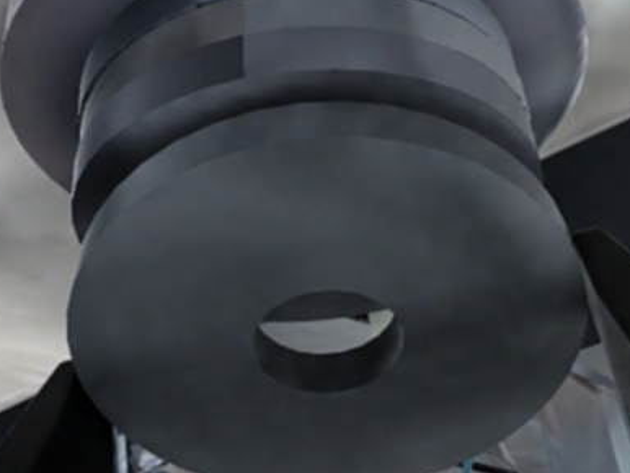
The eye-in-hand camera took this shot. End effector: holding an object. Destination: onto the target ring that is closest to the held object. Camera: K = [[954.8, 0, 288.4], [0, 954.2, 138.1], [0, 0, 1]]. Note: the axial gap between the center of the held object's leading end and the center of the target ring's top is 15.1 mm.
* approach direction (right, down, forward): [-0.06, -0.80, 0.59]
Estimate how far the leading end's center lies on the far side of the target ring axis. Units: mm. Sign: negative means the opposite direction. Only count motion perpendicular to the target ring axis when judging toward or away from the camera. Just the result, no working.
0
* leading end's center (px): [324, 305]
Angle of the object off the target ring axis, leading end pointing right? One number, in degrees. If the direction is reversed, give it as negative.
+0.6
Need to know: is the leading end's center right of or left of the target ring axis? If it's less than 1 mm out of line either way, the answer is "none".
right
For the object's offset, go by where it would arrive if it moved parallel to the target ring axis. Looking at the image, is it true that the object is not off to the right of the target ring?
No
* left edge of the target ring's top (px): [76, 240]
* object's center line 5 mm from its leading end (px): [326, 330]
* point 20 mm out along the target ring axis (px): [318, 336]
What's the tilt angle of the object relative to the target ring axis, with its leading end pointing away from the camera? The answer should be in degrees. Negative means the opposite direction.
+17.2
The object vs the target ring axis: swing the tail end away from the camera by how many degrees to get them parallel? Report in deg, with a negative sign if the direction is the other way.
+17.2
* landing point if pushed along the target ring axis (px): [316, 219]
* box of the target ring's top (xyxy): [72, 68, 544, 321]
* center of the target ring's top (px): [309, 220]
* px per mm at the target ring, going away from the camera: 3.3
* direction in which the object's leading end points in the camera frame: [-0.03, -0.60, 0.80]
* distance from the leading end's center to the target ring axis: 1 mm
